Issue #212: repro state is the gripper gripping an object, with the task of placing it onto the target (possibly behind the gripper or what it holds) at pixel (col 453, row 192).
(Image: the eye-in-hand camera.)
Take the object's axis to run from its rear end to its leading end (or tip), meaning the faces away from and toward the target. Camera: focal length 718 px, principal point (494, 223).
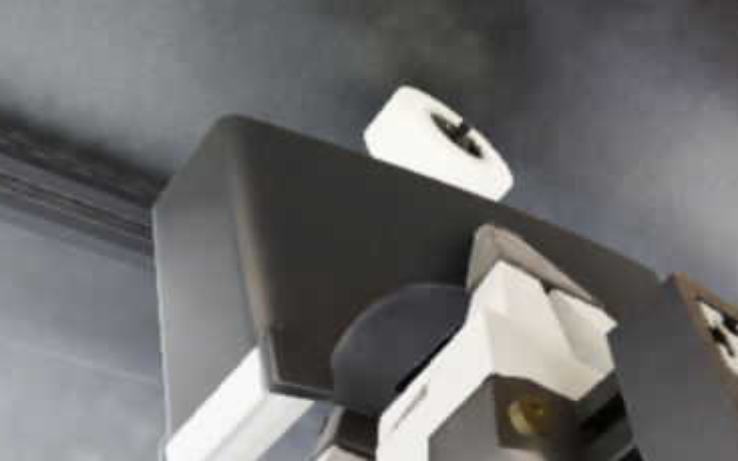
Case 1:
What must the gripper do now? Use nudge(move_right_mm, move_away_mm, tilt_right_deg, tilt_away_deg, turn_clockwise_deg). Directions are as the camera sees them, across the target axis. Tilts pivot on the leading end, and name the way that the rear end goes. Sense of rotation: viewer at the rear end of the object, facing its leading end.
nudge(7.1, -0.7, -5, -14, 0)
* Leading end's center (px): (449, 264)
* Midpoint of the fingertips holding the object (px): (438, 309)
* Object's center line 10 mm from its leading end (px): (459, 291)
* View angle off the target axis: 31°
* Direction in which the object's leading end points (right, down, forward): [-0.33, -0.69, 0.65]
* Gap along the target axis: 35 mm
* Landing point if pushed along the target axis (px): (432, 200)
